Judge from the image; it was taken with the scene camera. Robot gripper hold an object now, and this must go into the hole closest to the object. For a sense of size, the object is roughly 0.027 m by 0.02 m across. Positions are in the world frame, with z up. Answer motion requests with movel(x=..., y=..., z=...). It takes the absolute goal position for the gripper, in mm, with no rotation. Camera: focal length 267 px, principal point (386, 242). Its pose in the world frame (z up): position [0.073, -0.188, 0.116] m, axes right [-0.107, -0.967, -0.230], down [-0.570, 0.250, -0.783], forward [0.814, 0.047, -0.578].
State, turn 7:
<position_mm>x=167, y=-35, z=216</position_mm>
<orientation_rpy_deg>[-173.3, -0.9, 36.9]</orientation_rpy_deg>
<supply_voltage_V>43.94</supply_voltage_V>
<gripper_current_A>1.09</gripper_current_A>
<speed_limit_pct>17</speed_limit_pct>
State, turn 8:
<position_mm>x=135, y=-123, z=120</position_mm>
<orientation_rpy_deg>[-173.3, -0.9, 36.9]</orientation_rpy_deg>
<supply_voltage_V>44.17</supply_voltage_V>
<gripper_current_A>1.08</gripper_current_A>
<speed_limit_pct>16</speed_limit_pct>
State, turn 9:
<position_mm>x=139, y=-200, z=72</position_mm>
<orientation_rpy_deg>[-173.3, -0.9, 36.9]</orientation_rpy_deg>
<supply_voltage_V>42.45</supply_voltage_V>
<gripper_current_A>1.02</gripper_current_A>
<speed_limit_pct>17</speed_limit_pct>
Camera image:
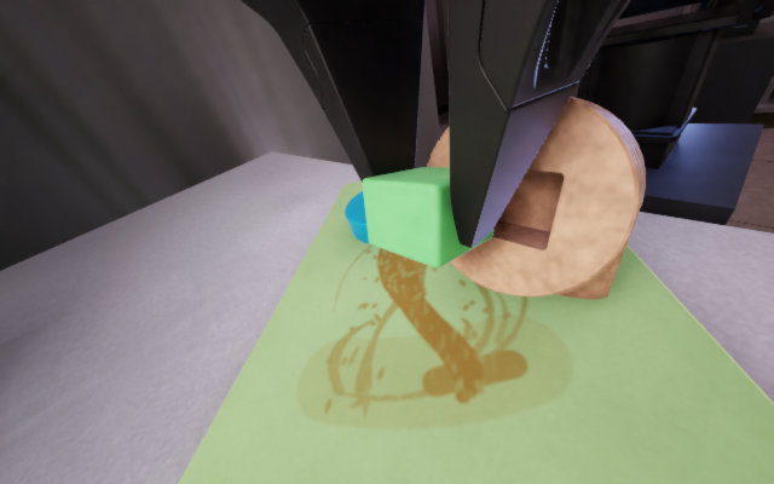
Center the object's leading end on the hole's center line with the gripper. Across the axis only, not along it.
movel(x=129, y=-209, z=72)
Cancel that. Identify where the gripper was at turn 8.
x=135, y=-123, z=120
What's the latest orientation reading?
[-173.3, -0.9, 36.9]
